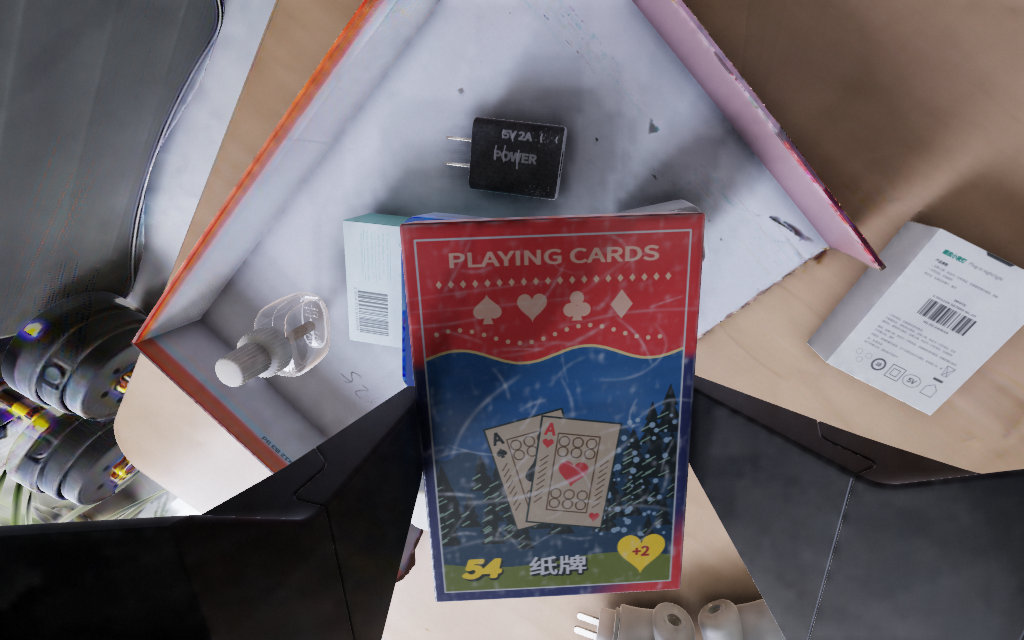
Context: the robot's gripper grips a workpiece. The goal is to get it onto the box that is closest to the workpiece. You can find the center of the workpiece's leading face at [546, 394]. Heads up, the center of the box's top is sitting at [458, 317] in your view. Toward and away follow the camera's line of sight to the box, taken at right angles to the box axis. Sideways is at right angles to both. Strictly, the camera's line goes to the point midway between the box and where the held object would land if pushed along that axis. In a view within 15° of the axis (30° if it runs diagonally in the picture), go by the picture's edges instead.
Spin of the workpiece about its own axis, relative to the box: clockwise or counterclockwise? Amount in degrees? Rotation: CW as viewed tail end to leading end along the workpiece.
7° counterclockwise

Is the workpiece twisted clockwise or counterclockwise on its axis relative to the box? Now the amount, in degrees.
7° counterclockwise

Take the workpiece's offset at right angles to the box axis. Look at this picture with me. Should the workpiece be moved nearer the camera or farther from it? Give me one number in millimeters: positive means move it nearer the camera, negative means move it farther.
-39.6 mm

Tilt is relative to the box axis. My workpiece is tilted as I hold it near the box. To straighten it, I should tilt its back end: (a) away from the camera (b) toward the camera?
a

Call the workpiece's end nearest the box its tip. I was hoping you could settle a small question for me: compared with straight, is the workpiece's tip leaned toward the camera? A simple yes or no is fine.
No

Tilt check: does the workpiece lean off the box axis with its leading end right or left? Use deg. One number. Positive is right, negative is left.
-8

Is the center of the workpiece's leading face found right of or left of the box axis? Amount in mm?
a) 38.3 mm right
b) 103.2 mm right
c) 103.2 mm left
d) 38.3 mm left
a

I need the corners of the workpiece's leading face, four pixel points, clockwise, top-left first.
[413, 220], [670, 211], [654, 536], [442, 548]

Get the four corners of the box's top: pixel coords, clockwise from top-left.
[399, 215], [528, 229], [511, 409], [401, 390]

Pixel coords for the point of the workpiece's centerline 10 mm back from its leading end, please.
[551, 412]

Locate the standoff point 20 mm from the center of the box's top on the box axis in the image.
[445, 332]

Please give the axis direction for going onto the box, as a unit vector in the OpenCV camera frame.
[0.18, -0.34, 0.92]

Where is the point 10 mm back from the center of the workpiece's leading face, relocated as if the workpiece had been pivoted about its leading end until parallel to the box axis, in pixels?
[541, 415]

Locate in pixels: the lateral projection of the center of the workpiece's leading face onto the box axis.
[362, 428]
